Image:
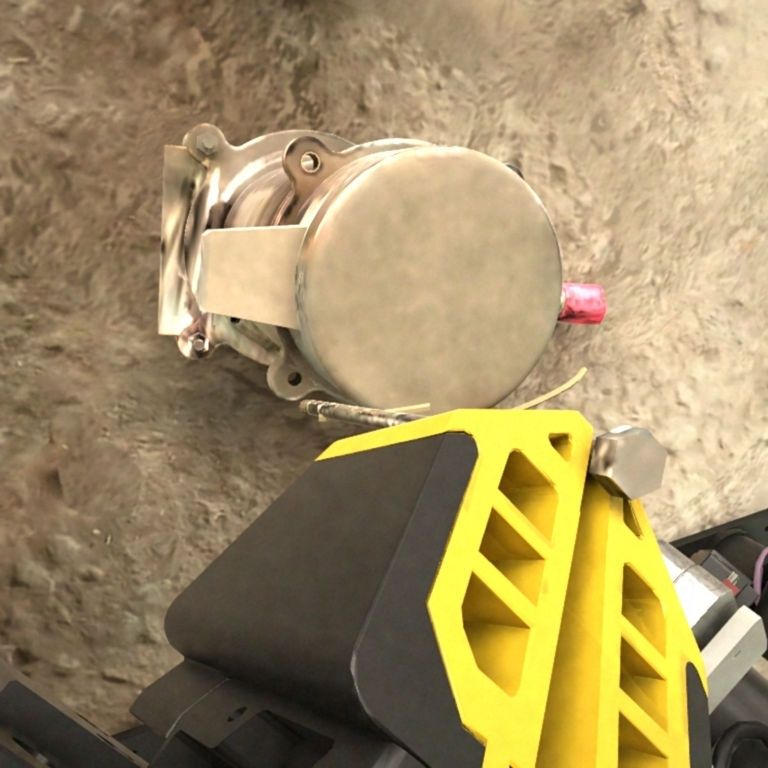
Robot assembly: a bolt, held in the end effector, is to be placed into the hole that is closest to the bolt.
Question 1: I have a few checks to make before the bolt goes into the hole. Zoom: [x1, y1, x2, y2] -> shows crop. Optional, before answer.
[260, 350, 380, 470]
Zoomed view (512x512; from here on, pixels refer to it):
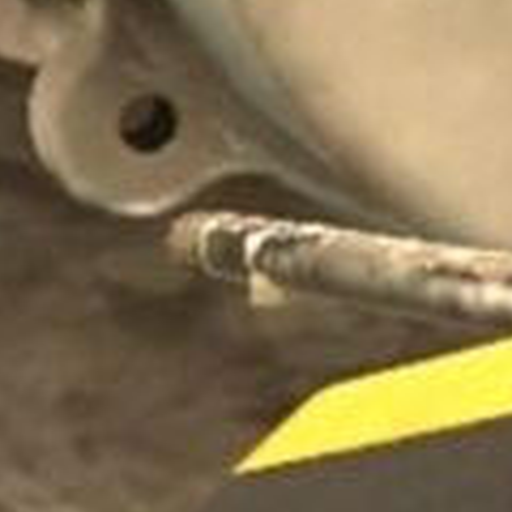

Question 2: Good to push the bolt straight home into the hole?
Not yet. Tilt the bolt's back end 3 degrees left and 12 degrees down in the image, pivoting on its leading end. Shift the bolt 1.6 mm right and 4.4 mm up in the image. Then slide it straight in.

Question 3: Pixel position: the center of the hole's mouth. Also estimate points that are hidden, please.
[147, 123]

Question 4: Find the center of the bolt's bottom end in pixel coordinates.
[195, 241]

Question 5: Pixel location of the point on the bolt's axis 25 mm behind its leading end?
[277, 254]

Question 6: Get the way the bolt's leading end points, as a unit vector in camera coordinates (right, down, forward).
[-0.36, -0.02, 0.93]

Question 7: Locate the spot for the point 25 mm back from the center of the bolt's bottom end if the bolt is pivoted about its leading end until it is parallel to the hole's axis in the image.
[263, 319]

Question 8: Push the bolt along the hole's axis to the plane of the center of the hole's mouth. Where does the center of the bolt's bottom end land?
[132, 169]
